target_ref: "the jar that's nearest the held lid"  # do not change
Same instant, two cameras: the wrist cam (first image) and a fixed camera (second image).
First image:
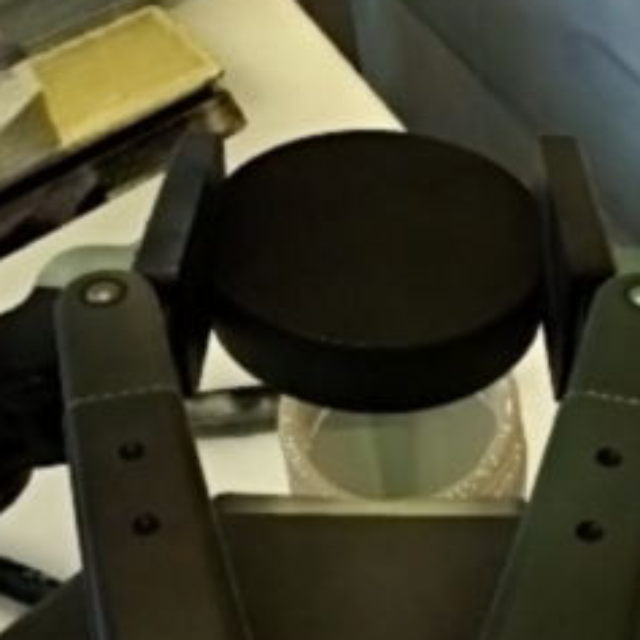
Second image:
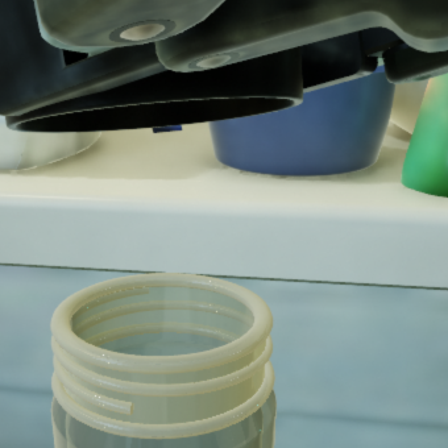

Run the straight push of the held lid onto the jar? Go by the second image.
No. Swing the held lid's upper end 4 degrees right and 13 degrees towards the camera, pivoting on its bottom. Then slide it straight on.
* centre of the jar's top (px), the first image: (397, 407)
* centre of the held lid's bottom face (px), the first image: (374, 290)
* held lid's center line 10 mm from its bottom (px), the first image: (375, 240)
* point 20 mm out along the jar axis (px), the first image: (385, 349)
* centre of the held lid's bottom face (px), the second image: (157, 117)
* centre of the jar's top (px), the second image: (162, 309)
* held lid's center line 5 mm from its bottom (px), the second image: (154, 87)
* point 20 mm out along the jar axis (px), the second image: (159, 211)
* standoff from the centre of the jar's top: 37 mm
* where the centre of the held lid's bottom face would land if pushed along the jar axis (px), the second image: (162, 309)
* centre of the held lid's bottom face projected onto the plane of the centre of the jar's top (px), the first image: (397, 407)
